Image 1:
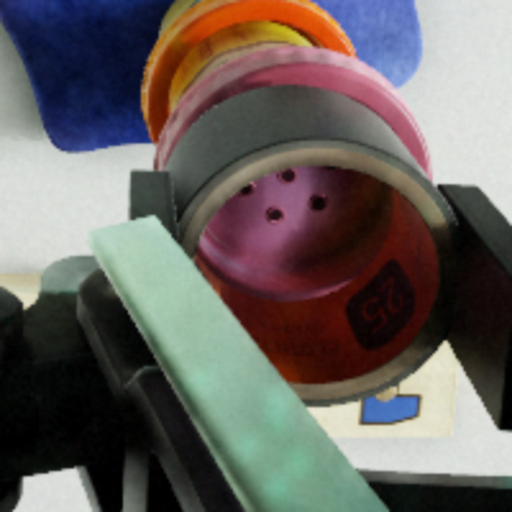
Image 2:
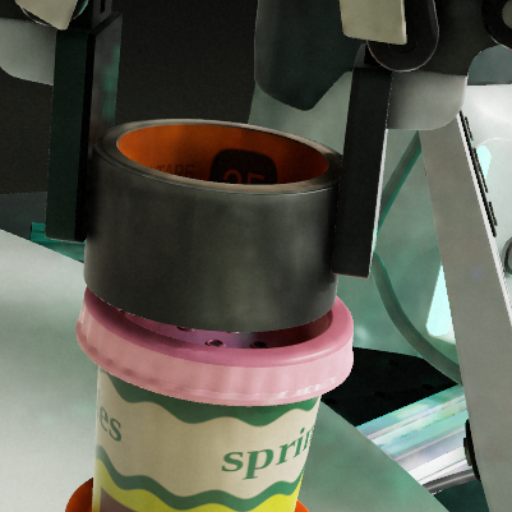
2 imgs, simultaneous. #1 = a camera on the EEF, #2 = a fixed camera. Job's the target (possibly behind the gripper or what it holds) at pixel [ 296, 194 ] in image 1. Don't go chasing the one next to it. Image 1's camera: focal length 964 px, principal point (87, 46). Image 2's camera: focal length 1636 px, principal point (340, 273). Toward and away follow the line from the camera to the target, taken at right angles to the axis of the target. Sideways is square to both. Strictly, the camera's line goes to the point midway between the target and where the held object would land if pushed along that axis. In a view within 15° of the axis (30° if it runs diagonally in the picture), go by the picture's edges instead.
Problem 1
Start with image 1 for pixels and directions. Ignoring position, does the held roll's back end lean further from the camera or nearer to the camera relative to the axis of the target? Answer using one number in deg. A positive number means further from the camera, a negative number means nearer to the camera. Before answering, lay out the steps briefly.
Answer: If it were straight, the held roll would be seen about 27° from end-on
It's seen about 26° from end-on
Its back end leans 27 - 26 = 1° nearer to the camera, so its leading end points further from the camera
Answer: -1
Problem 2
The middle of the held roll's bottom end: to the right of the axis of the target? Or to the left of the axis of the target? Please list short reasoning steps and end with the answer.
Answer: Leading end at (287, 206), target at (296, 194)
Gap along the axis ≈ 2.7 mm
Pushed straight on, it lands at (284, 200)
Its miss has a component of 13.0 px to the left
Scale that way ≈ 5.56 px/mm
Offset = 13.0 / 5.56 = 2.3 mm
Answer: left
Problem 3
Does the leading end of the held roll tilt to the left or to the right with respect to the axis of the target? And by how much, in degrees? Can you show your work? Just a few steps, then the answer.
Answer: Leading end at (287, 206)
20 mm back along its center line: (308, 259)
If it were straight, that would be at (311, 260)
The difference has a component of 2.2 px to the left
At about 6.34 px/mm, that's 2.2 / 6.34 = 0.3 mm
Its back end leans asin(0.3 / 20) = 1° that way, so its leading end points to the right
Answer: 1° right
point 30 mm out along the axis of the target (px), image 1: (335, 277)
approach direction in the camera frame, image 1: [0.01, -0.27, 0.96]
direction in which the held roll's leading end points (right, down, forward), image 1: [0.03, -0.26, 0.96]
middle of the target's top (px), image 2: (220, 298)
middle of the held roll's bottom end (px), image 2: (210, 285)
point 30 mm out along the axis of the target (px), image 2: (239, 142)
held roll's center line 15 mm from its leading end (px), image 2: (217, 207)
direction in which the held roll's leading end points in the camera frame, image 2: [-0.12, 0.93, 0.34]
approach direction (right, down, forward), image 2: [-0.14, 0.93, 0.34]
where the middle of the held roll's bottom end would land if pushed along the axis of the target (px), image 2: (208, 298)
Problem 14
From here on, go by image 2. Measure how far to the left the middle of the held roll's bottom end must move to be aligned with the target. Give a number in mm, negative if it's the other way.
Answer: -2.2
